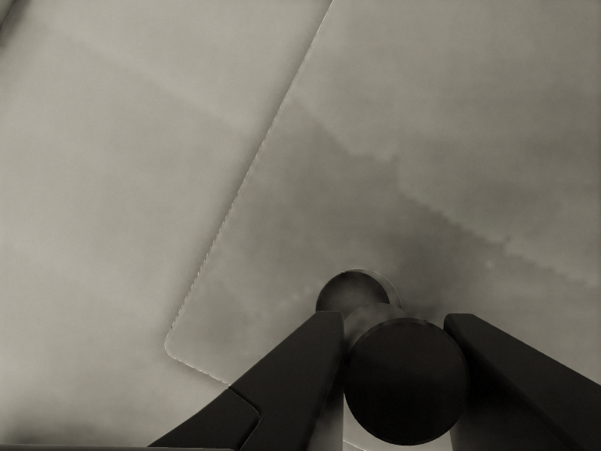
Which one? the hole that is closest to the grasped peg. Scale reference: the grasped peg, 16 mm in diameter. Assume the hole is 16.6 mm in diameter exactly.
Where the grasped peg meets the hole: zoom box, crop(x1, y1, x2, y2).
crop(270, 191, 530, 451)
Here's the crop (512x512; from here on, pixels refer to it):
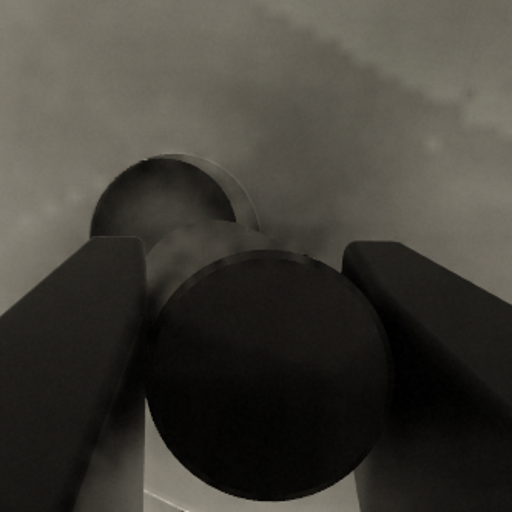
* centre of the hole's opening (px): (175, 239)
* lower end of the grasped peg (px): (214, 300)
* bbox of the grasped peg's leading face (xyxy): [133, 219, 295, 382]
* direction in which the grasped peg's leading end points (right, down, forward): [0.04, 0.07, 1.00]
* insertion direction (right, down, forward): [-0.03, 0.09, 1.00]
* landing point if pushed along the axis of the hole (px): (212, 300)
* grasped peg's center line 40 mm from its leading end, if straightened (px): (293, 346)
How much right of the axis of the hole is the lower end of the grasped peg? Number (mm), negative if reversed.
4
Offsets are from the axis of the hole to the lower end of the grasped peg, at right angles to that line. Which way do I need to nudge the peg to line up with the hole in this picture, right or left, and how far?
Left, 4 mm
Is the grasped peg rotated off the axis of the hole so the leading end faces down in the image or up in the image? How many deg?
up, 1 degree
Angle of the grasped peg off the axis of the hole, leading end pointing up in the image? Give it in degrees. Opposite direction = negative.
1
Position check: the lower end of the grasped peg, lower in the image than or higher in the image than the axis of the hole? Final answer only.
lower
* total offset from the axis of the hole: 7 mm
